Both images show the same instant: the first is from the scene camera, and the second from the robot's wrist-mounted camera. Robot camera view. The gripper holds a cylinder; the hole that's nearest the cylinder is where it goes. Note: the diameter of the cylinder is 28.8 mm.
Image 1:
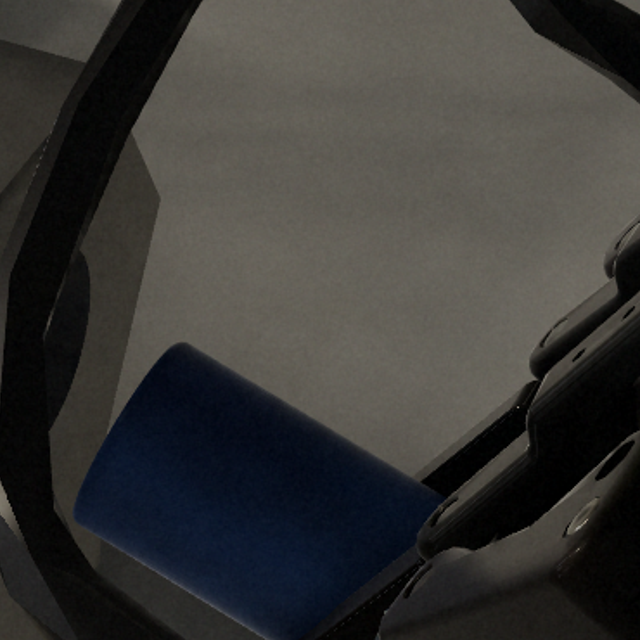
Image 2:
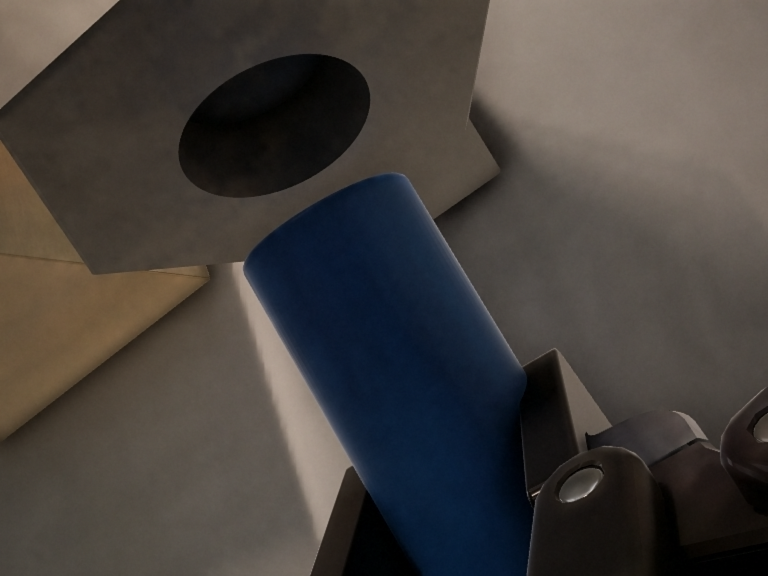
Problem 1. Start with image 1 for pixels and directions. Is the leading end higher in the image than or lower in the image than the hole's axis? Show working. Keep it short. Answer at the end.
Leading end at (125, 428), hole at (42, 355)
Gap along the axis ≈ 13.4 mm
Pushed straight in, it lands at (36, 401)
Its miss has a component of 46.1 px down in the image
Scale that way ≈ 7.32 px/mm
Offset = 46.1 / 7.32 = 6.3 mm
So: lower
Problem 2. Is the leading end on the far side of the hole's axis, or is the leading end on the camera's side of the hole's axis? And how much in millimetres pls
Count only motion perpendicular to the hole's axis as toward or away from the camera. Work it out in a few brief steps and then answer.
Image 1: leading end at (125, 428), hole at (42, 355)
Image 2: leading end at (323, 221), hole at (278, 132)
Let g be the gap along the axis, d the offset away from image 1's camera, and s the offset downward in image 1
s ≈ 6.3 mm
In image 1 it looks 13.6 mm out along the axis: 0.94 g + 0.33 d = 13.6
In image 2 it looks 0.1 mm across the axis (right is positive): 0.92 d - 0.4 s = 0.1
Solving: g = 13.5 mm, d = 2.8 mm
So: 2.8 mm to the far side
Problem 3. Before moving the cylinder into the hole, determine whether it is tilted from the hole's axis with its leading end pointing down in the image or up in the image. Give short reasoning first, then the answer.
Leading end at (125, 428)
30 mm back along its center line: (314, 543)
If it were straight, that would be at (330, 491)
The difference has a component of 54.8 px down in the image
At about 7.49 px/mm, that's 54.8 / 7.49 = 7.3 mm
Its tail end leans asin(7.3 / 30) = 14° that way, so its leading end points up in the image
So: up
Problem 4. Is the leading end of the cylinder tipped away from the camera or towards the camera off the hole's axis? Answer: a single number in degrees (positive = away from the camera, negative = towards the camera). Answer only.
-11
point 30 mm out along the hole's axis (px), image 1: (245, 416)
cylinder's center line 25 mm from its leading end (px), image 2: (406, 363)
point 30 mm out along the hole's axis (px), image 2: (359, 295)
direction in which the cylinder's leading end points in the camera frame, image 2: [-0.51, -0.86, 0.10]
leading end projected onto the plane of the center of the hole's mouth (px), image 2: (290, 155)
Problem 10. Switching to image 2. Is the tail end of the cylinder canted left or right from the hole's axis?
right
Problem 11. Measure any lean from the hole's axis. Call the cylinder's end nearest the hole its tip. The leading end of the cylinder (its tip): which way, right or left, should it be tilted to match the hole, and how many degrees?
Right, 4°
